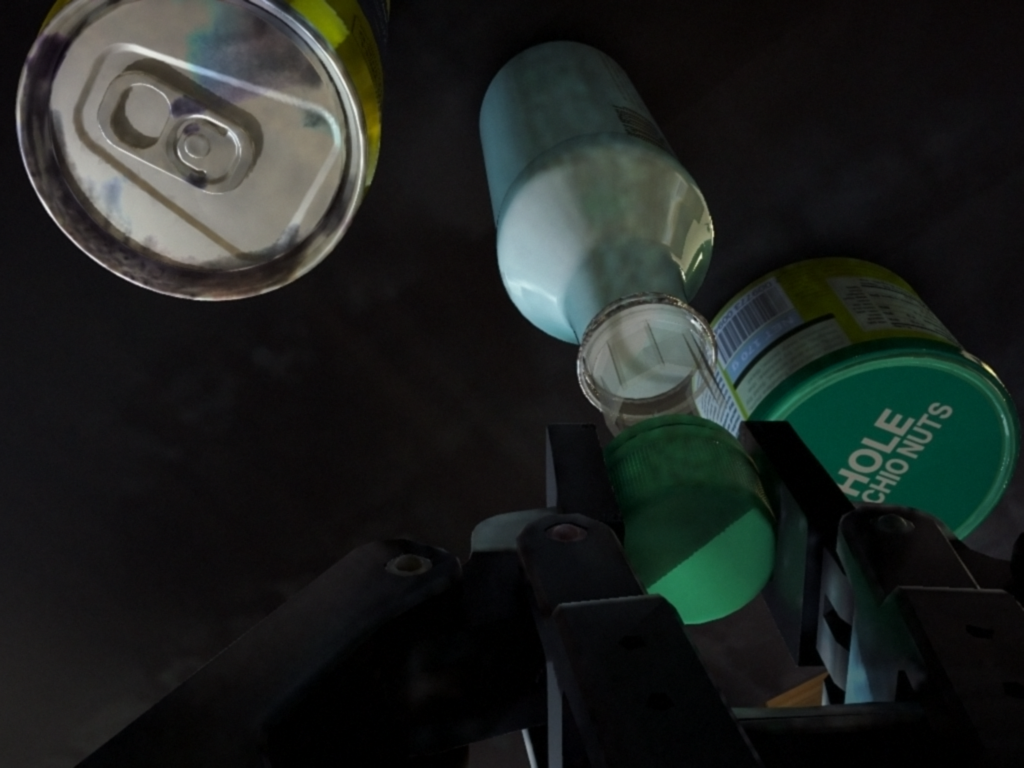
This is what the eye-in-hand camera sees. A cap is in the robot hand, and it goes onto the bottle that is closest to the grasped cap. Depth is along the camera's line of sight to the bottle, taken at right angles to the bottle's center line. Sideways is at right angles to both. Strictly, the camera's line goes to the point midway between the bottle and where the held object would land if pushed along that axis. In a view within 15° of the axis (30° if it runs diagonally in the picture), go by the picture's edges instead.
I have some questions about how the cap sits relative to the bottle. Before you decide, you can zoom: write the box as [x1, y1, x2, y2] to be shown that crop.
[380, 240, 790, 650]
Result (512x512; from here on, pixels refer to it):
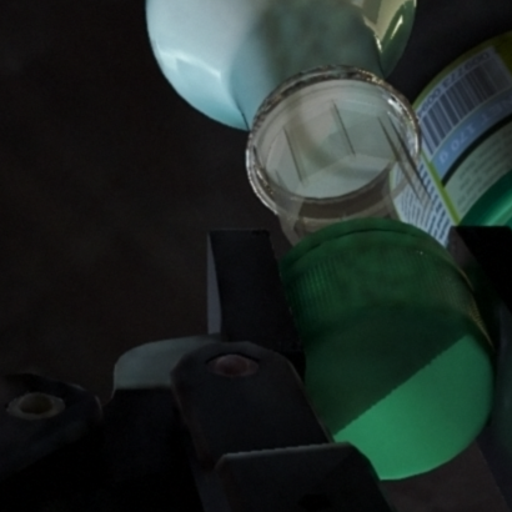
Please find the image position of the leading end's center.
[362, 304]
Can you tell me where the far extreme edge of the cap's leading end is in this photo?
[390, 382]
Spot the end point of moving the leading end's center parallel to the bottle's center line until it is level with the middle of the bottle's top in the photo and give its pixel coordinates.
[331, 213]
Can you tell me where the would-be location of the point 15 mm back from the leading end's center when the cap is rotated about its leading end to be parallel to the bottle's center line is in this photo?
[389, 384]
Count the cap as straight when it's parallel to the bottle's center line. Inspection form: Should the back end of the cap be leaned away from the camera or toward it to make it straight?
The back end should be leaned 6° away from the camera.
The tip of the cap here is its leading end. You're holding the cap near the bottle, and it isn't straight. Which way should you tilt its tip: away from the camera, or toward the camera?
toward
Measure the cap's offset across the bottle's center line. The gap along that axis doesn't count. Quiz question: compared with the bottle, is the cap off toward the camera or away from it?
Toward it
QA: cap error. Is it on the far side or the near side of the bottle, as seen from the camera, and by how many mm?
Near side, 2 mm
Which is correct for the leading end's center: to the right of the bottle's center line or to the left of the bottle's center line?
Left
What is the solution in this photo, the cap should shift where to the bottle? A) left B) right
B
